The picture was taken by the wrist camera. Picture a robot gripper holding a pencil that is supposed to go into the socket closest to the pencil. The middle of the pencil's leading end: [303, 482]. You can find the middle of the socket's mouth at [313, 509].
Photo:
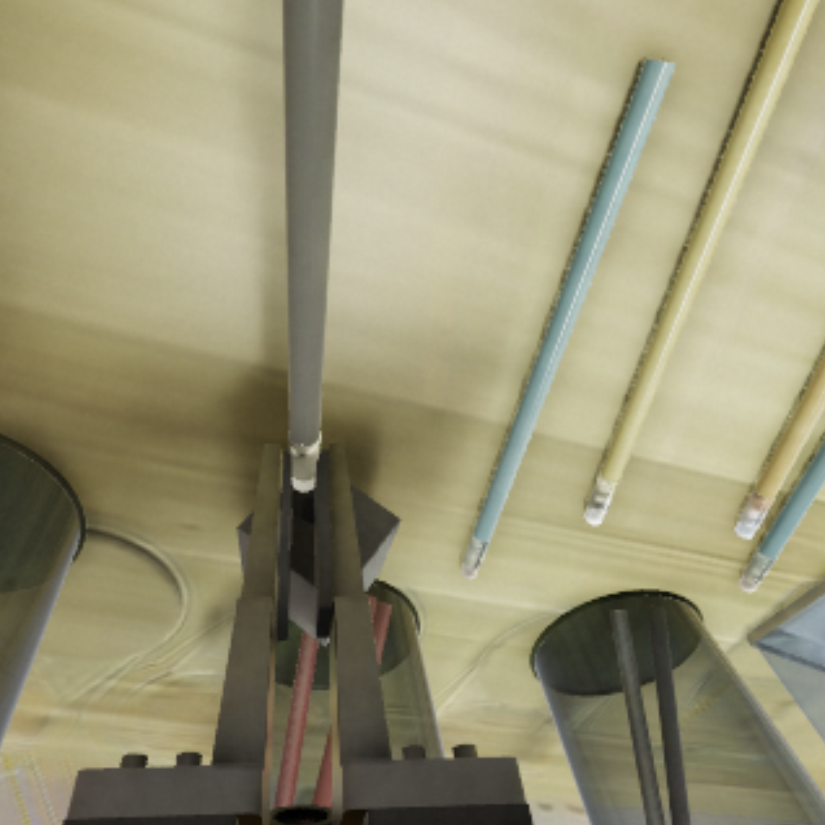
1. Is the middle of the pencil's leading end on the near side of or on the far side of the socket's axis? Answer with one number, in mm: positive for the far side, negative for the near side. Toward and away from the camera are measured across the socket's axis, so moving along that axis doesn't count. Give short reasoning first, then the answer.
Leading end at [303, 482], socket at [313, 509]
Gap along the axis ≈ 18.0 mm
Pushed straight in, it lands at [301, 512]
Its miss has a component of 3.7 px to the near side
Scale that way ≈ 3.12 px/mm
Offset = 3.7 / 3.12 = 1.2 mm
Answer: -1.2
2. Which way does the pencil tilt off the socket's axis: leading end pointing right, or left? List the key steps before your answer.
Leading end at [303, 482]
50 mm back along its center line: [306, 355]
If it were straight, that would be at [314, 357]
The difference has a component of 8.1 px left
At about 5.1 px/mm, that's 8.1 / 5.1 = 1.6 mm
Its back end leans asin(1.6 / 50) = 2° that way, so its leading end points right
Answer: Right
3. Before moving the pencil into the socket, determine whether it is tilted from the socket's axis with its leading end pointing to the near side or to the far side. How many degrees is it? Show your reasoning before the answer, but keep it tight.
If it were straight, the pencil would be seen about 29° from end-on
It's seen about 30° from end-on
Its back end leans 30 - 29 = 1° to the far side, so its leading end points to the near side
Answer: 1 degree to the near side
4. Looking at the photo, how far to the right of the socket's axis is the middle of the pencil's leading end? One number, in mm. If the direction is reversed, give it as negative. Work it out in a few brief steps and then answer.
Leading end at [303, 482], socket at [313, 509]
Gap along the axis ≈ 18.0 mm
Pushed straight in, it lands at [301, 512]
Its miss has a component of 11.6 px left
Scale that way ≈ 3.43 px/mm
Offset = 11.6 / 3.43 = 3.4 mm
Answer: -3.4
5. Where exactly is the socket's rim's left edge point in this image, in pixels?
[298, 508]
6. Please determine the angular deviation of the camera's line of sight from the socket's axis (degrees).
26
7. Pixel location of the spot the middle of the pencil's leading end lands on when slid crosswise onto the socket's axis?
[316, 479]
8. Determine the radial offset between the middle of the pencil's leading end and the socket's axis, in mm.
3.6
